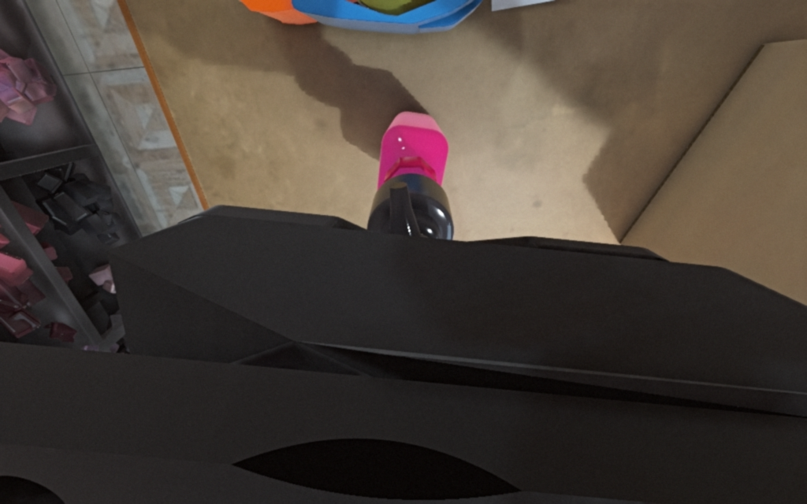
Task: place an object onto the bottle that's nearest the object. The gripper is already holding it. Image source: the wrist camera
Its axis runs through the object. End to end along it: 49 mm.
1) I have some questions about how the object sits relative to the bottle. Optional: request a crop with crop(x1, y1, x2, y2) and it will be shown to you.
crop(360, 130, 500, 270)
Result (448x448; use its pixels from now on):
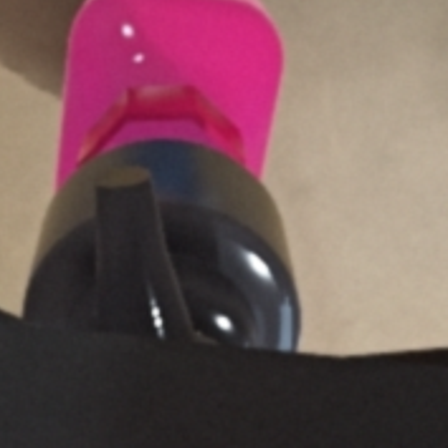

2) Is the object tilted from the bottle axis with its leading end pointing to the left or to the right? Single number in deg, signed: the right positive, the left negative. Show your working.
Leading end at (162, 257)
20 mm back along its center line: (161, 328)
If it were straight, that would be at (160, 314)
The difference has a component of 1.8 px to the right
At about 7.98 px/mm, that's 1.8 / 7.98 = 0.2 mm
Its back end leans asin(0.2 / 20) = 1° that way, so its leading end points to the left
=> -1

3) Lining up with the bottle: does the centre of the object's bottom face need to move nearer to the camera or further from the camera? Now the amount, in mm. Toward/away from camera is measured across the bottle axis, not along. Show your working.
Leading end at (162, 257), bottle at (162, 195)
Gap along the axis ≈ 28.5 mm
Pushed straight on, it lands at (164, 196)
Its miss has a component of 0.4 px further from the camera
Scale that way ≈ 5.84 px/mm
Offset = 0.4 / 5.84 = 0.1 mm
=> nearer, 0.1 mm

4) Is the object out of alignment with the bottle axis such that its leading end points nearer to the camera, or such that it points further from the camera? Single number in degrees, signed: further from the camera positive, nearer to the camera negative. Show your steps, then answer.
If it were straight, the object would be seen about 21° from end-on
It's seen about 26° from end-on
Its back end leans 26 - 21 = 5° further from the camera, so its leading end points nearer to the camera
=> -5

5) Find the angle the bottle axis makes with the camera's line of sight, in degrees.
18°
